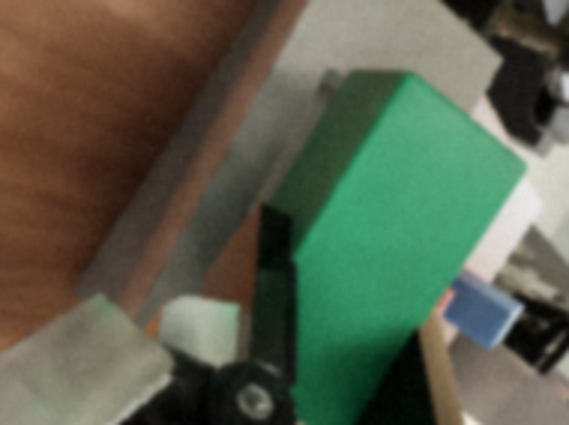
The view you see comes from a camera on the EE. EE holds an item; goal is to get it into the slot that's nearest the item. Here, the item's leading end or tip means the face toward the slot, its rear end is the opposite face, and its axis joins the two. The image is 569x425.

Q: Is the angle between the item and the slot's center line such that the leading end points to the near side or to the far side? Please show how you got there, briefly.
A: If it were straight, the item would be seen about 24° from end-on
It's seen about 22° from end-on
Its rear end leans 24 - 22 = 2° to the near side, so its leading end points to the far side
=> far side
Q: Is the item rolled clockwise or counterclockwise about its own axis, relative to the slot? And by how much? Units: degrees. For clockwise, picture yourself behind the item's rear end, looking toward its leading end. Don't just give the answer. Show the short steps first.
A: Across its leading end, its midline runs from [253, 346] to [404, 106]
Matched to the slot, that would run from [254, 346] to [404, 106]
So it's rolled about 0°
=> 0°
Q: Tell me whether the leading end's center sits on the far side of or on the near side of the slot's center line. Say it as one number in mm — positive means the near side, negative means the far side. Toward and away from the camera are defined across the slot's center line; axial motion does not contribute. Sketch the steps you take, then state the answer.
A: Leading end at [326, 231], slot at [314, 226]
Gap along the axis ≈ 7.4 mm
Pushed straight in, it lands at [313, 226]
Its miss has a component of 1.0 px to the near side
Scale that way ≈ 4.16 px/mm
Offset = 1.0 / 4.16 = 0.2 mm
=> 0.2
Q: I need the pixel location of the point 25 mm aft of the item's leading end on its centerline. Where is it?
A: [366, 269]
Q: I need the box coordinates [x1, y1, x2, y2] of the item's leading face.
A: [196, 65, 454, 370]
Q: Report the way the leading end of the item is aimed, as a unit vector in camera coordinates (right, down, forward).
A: [-0.27, -0.35, 0.89]
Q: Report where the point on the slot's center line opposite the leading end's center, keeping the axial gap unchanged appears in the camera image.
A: [327, 231]
